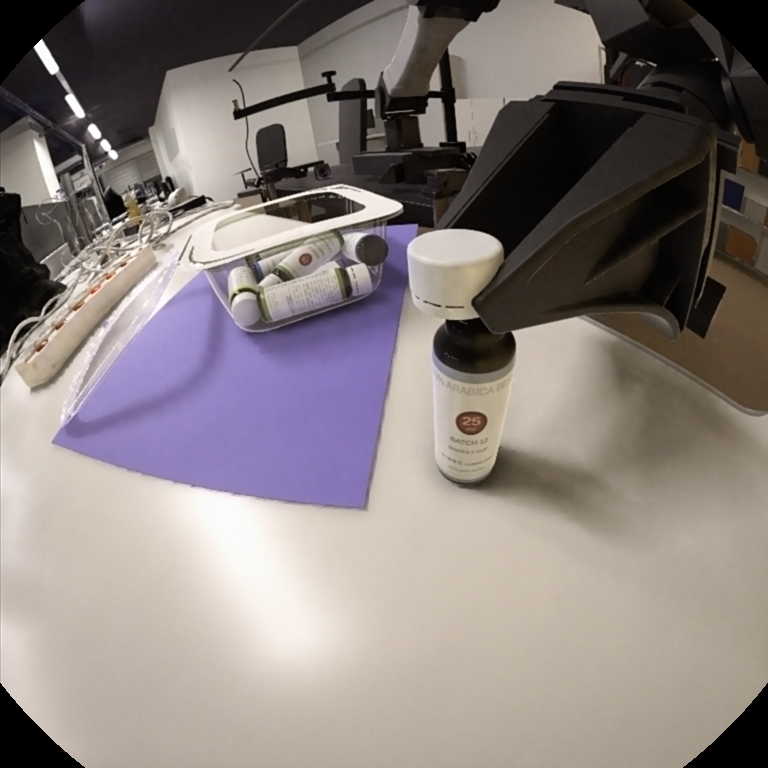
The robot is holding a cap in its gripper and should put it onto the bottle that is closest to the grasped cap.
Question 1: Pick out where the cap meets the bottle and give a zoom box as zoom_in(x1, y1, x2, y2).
zoom_in(360, 180, 560, 380)
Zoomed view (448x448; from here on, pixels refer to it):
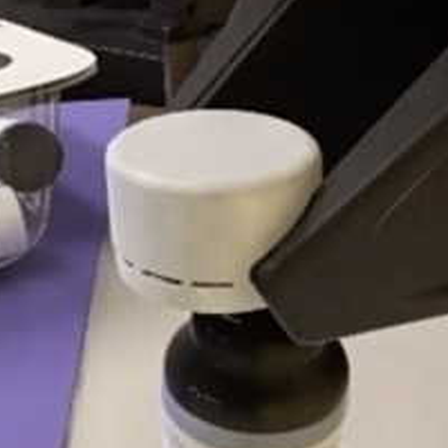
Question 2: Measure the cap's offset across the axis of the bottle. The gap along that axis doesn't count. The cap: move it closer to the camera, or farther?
Farther
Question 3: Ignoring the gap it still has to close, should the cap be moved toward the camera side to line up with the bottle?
No
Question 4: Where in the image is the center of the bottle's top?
[259, 297]
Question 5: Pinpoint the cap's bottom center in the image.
[215, 259]
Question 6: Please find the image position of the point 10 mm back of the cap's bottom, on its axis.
[213, 173]
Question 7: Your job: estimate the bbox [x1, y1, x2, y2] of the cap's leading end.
[117, 215, 314, 315]
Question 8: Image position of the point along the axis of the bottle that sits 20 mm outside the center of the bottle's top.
[262, 133]
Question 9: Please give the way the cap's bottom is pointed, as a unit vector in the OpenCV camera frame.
[0.14, 0.71, 0.69]
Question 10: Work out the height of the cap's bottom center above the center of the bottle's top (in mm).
7
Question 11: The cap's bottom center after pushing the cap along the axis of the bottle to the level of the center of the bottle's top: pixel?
[216, 314]
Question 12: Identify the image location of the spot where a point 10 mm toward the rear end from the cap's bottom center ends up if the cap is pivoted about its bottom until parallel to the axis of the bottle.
[214, 173]
